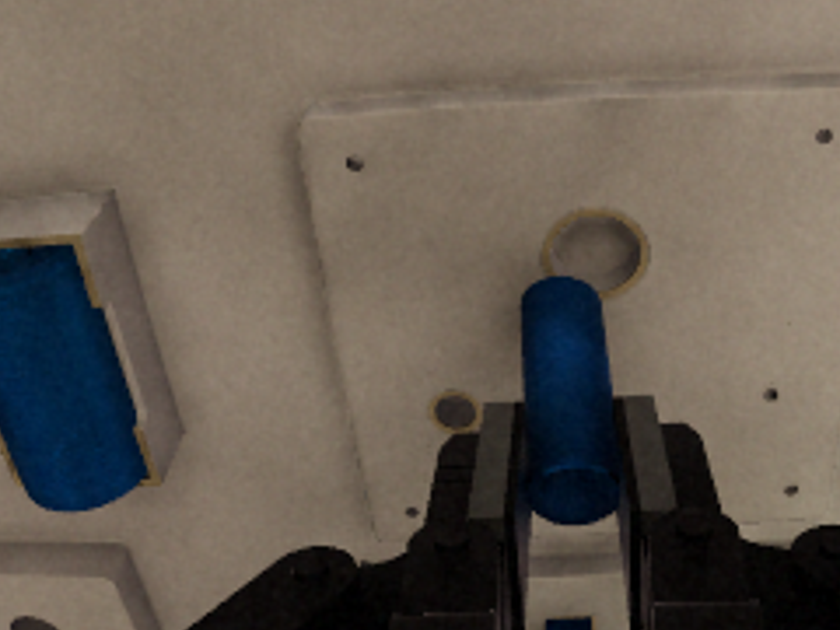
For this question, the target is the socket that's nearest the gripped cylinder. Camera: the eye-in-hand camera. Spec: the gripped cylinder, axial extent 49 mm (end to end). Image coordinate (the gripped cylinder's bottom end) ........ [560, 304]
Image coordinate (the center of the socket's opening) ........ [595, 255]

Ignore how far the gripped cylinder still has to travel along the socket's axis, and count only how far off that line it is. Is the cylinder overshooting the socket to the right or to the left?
left
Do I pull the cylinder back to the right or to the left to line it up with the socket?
right
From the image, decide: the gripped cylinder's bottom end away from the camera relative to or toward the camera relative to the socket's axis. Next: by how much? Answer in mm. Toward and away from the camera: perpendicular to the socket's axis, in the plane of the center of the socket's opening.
away, 5.2 mm
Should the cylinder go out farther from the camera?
No
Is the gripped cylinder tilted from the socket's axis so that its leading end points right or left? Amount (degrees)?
left, 1°
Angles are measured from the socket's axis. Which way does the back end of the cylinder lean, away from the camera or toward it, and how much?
Away from the camera, 7 degrees.
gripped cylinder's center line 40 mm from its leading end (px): [572, 457]
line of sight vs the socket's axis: 30°
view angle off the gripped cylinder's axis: 40°
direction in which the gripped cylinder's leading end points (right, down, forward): [-0.01, -0.66, 0.76]
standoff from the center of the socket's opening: 8.8 mm
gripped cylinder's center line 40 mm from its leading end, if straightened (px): [567, 435]
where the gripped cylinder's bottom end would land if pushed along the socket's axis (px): [559, 280]
